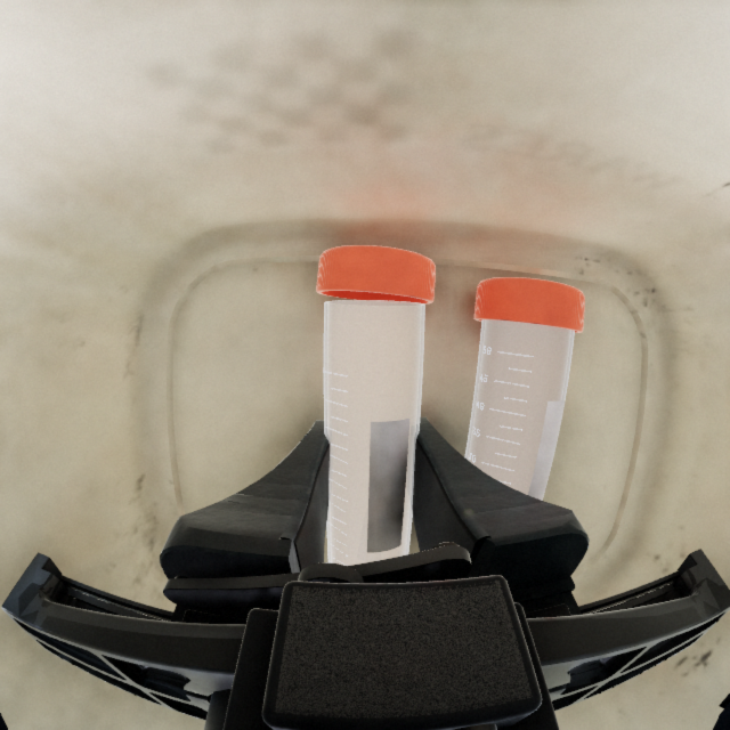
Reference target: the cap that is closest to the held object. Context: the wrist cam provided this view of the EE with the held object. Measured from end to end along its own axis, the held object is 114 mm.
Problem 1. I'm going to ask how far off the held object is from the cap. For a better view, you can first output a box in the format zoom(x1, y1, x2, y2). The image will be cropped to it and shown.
zoom(80, 180, 520, 620)
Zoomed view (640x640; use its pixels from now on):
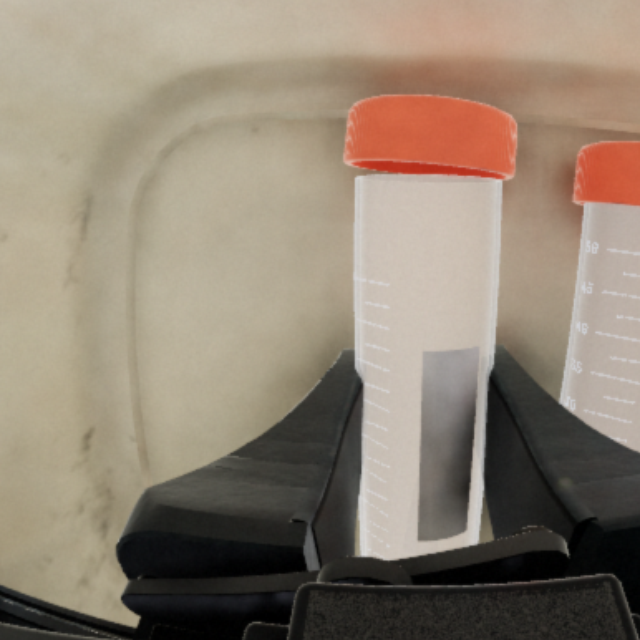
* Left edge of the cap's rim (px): (350, 164)
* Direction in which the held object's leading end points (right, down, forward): [0.02, -0.99, -0.12]
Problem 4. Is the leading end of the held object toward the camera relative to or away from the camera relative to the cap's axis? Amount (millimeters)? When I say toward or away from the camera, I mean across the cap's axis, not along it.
Hard to tell from this view: somewhere between 12.0 mm toward and 6.0 mm away. I'd look again from closer, or from another side.
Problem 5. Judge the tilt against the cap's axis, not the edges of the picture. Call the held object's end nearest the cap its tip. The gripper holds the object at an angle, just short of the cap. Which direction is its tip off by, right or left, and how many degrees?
Left, 4 degrees
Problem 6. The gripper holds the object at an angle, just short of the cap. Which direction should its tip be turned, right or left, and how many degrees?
Right, 4 degrees
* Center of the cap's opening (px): (428, 170)
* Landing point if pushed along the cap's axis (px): (429, 170)
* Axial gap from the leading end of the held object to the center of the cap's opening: 1.8 mm
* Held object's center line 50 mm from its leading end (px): (423, 412)
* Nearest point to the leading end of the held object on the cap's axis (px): (427, 179)
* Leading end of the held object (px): (428, 179)
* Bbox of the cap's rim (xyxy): [350, 160, 507, 179]
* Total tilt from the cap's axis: 4 degrees
